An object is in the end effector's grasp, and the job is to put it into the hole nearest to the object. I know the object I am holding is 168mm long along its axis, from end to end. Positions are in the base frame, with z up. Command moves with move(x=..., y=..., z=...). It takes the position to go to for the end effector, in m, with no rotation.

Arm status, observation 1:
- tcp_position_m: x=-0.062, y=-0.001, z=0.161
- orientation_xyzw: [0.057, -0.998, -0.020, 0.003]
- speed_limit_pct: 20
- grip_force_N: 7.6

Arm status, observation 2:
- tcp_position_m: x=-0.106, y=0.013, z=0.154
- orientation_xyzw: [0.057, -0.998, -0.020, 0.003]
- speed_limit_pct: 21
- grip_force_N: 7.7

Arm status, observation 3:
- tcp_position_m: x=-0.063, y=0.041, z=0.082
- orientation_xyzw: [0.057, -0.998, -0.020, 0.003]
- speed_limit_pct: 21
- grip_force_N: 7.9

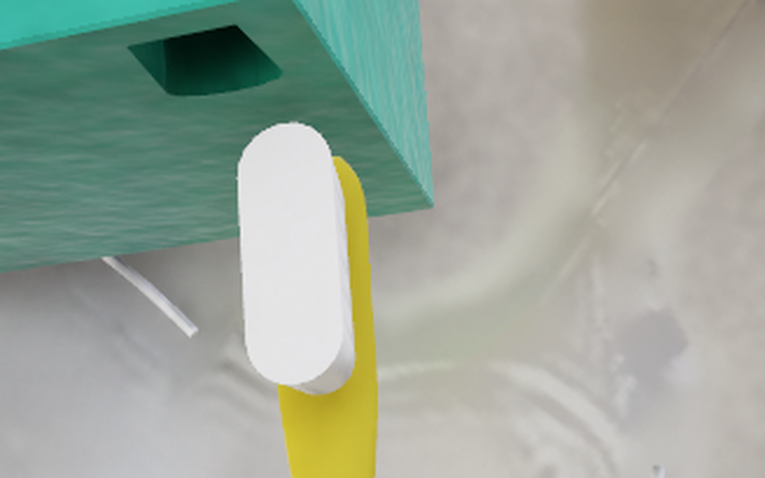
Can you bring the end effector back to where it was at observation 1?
move(x=-0.062, y=-0.001, z=0.161)
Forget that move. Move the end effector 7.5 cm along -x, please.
move(x=-0.138, y=0.041, z=0.082)
